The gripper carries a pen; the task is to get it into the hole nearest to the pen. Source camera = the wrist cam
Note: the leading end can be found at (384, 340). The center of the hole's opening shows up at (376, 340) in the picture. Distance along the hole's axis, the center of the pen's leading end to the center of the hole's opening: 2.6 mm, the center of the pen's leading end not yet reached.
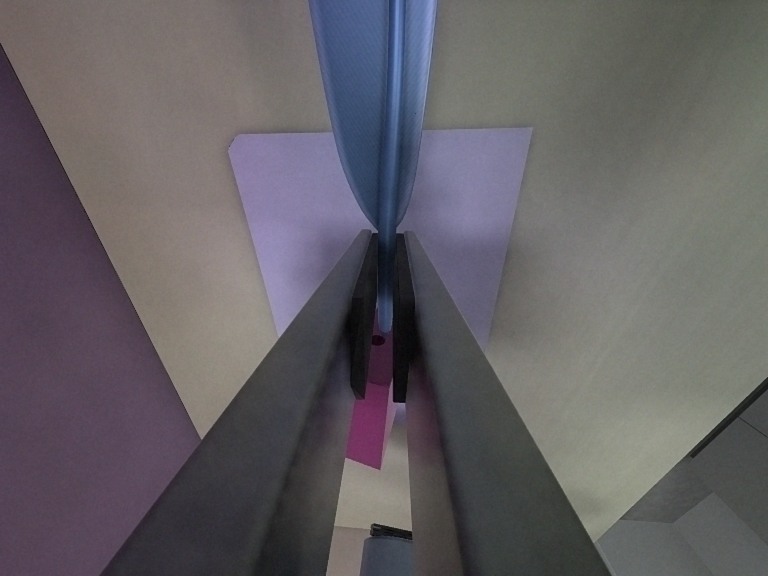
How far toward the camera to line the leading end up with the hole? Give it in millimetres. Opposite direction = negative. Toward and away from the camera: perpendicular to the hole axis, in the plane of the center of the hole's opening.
-3

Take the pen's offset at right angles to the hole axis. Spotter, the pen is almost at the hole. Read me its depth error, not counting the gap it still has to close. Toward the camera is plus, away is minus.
+3 mm

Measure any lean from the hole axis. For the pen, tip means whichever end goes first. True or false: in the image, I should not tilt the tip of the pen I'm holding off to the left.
False

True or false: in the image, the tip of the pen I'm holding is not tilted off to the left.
True

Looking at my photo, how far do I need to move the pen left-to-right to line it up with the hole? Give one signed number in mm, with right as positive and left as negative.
-4 mm

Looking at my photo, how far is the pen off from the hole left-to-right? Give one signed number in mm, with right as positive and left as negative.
+4 mm

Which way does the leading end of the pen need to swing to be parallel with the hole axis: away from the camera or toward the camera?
Toward

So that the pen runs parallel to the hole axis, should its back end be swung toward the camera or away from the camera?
Away
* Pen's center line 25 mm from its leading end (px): (384, 303)
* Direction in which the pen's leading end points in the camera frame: [0.00, 0.79, 0.61]
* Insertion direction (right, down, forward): [-0.07, 0.89, 0.44]
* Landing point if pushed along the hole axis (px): (384, 343)
